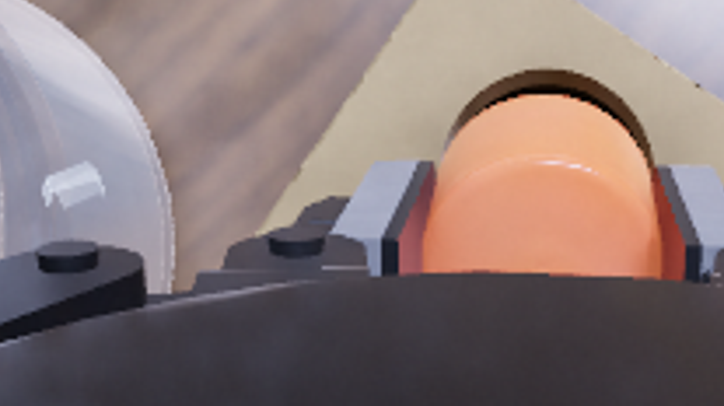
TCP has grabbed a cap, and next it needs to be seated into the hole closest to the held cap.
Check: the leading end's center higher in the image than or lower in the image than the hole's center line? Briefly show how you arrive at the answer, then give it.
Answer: Leading end at [543, 200], hole at [547, 176]
Gap along the axis ≈ 8.6 mm
Pushed straight in, it lands at [543, 205]
Its miss has a component of 29.0 px down in the image
Scale that way ≈ 7.63 px/mm
Offset = 29.0 / 7.63 = 3.8 mm
Answer: lower

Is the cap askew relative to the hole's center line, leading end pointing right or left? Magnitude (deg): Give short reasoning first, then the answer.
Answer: Leading end at [543, 200]
20 mm back along its center line: [542, 258]
If it were straight, that would be at [543, 189]
The difference has a component of 0.8 px left
At about 9.0 px/mm, that's 0.8 / 9.0 = 0.1 mm
Its upper end leans asin(0.1 / 20) = 0° that way
Answer: 0°

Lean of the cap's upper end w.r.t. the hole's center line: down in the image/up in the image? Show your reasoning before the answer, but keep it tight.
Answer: Leading end at [543, 200]
20 mm back along its center line: [542, 258]
If it were straight, that would be at [543, 189]
The difference has a component of 68.2 px down in the image
At about 9.01 px/mm, that's 68.2 / 9.01 = 7.6 mm
Its upper end leans asin(7.6 / 20) = 22° that way, so its leading end points up in the image
Answer: down

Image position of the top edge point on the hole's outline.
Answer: [547, 68]

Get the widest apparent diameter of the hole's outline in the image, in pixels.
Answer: 215 px

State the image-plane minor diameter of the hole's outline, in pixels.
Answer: 213 px

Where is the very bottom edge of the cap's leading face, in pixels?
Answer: [544, 301]

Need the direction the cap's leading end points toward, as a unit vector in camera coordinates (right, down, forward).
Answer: [0.00, -0.39, 0.92]

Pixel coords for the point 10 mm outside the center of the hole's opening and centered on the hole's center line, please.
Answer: [547, 169]
